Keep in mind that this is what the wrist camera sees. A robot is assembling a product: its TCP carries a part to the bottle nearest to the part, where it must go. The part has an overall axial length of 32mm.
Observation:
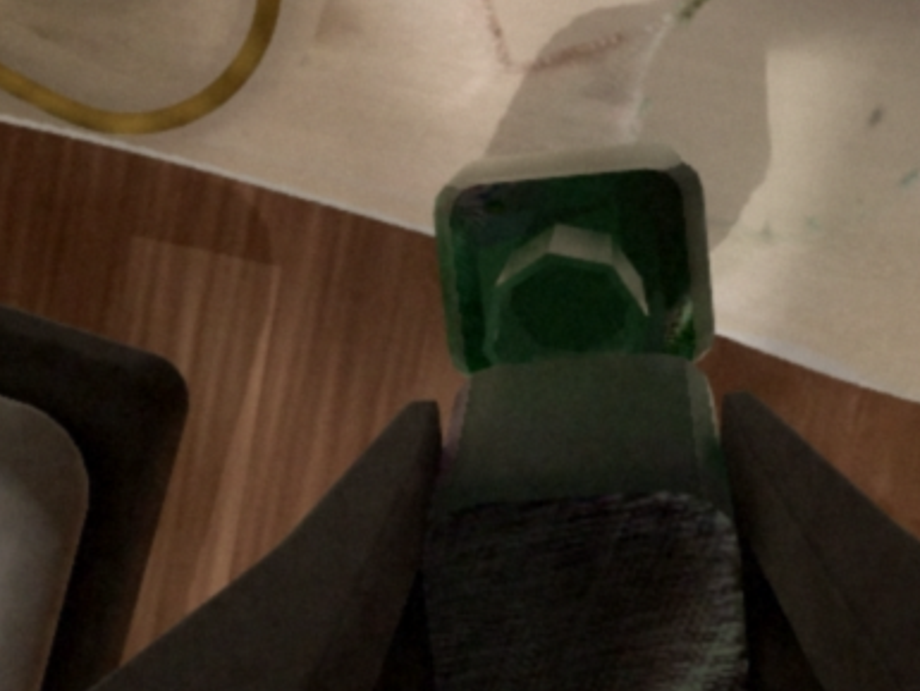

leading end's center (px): [588, 475]
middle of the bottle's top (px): [565, 334]
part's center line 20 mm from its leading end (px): [587, 563]
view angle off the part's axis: 25 degrees
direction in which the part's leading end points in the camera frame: [0.06, -0.20, 0.98]
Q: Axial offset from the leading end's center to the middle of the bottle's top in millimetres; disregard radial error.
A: Can't tell exactly from nearly end-on: about 21 to 38 mm. A side view would help.
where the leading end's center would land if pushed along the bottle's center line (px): [591, 403]
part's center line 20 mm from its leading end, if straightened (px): [586, 548]
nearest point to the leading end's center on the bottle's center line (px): [556, 392]
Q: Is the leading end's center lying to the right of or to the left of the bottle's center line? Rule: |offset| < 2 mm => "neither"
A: right
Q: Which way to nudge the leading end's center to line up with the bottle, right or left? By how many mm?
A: 4.5 mm left
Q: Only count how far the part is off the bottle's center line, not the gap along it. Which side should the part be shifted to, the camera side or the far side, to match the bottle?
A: The camera side, 9.6 mm.
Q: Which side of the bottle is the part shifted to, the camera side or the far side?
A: The far side, 9.6 mm.
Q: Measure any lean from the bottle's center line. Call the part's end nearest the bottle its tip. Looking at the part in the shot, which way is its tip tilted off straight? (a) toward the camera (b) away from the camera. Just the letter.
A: a
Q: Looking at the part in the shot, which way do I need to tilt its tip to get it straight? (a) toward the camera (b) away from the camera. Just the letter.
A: b
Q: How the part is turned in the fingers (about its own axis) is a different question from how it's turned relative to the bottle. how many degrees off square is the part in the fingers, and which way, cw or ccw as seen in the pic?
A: 3° ccw
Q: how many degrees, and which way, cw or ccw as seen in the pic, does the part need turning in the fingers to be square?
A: 3° cw
